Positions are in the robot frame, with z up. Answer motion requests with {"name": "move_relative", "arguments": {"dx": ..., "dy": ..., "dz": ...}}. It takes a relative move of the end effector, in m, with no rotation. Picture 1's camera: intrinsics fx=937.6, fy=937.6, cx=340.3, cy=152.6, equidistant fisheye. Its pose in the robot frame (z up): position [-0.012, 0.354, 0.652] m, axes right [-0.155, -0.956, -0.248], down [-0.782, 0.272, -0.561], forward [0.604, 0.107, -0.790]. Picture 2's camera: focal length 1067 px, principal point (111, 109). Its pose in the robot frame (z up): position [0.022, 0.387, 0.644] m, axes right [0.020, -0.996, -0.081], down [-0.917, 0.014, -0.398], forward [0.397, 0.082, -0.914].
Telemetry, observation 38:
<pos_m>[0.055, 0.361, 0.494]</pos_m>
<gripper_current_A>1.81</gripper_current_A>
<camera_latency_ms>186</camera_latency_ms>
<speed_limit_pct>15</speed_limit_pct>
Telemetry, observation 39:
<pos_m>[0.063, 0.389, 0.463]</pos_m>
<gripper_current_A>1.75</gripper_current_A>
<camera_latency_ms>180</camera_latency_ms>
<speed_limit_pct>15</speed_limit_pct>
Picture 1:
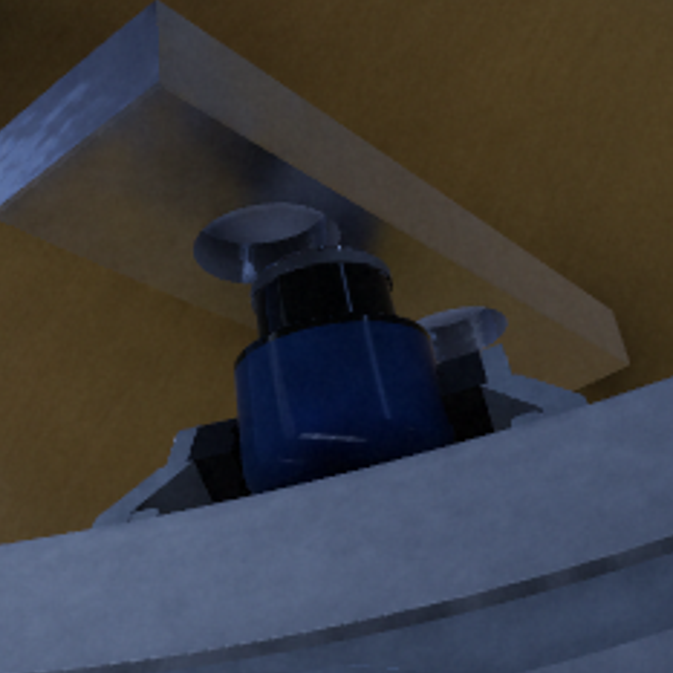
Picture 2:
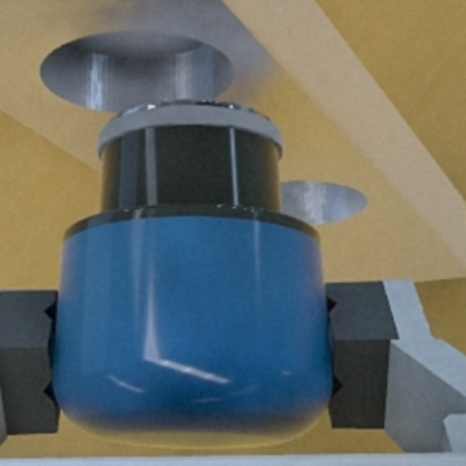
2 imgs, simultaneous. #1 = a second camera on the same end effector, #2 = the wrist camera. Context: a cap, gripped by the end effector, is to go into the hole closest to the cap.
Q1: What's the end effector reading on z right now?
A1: 0.463

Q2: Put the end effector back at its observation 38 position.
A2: {"name": "move_relative", "arguments": {"dx": -0.008, "dy": -0.028, "dz": 0.031}}

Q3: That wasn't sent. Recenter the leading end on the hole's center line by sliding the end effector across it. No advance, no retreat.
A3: {"name": "move_relative", "arguments": {"dx": 0.000, "dy": 0.009, "dz": 0.009}}
